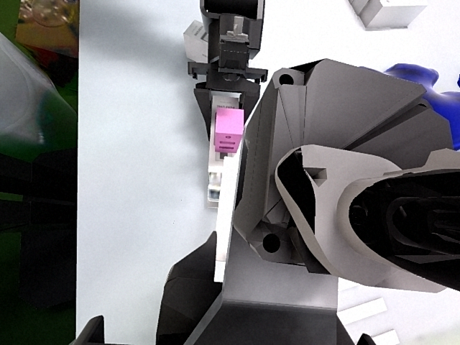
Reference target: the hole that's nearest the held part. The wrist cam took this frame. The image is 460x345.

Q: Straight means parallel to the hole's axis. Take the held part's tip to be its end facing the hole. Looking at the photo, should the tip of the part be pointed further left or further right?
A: It should be pointed further left.
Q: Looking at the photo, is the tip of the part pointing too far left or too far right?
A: It's pointing too far right.
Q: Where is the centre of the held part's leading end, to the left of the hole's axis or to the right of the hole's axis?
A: Right
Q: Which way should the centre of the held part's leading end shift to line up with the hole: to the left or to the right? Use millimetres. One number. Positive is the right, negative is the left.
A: -5
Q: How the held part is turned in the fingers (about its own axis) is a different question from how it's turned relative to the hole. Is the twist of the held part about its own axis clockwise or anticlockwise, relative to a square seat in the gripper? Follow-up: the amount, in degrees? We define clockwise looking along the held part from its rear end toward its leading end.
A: Hard to tell from this view: probably between 3° clockwise and 32° anticlockwise. I'd look again from closer, or from another side.
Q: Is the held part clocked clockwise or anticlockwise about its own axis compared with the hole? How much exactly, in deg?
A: Can't tell exactly from this view: probably between 19° clockwise and 17° anticlockwise. I'd look again from closer, or from another side.
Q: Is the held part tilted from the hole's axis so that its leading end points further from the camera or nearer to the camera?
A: Further
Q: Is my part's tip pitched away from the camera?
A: Yes.
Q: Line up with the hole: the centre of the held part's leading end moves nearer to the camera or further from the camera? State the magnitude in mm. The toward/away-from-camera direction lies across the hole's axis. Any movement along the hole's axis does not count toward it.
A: Hard to tell from this view: somewhere between 9 mm nearer and 4 mm further. A closer look or another angle would help.
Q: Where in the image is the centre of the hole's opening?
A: (227, 142)
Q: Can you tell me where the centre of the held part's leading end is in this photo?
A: (230, 157)
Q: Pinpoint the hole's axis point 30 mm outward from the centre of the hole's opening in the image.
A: (226, 165)
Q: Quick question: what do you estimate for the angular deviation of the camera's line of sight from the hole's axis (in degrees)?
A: 64
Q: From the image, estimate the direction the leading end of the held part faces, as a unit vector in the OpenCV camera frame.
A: [0.07, -0.83, 0.56]
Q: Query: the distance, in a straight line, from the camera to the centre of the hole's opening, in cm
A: 21.6 cm
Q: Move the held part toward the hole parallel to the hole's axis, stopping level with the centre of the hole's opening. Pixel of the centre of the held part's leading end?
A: (231, 142)
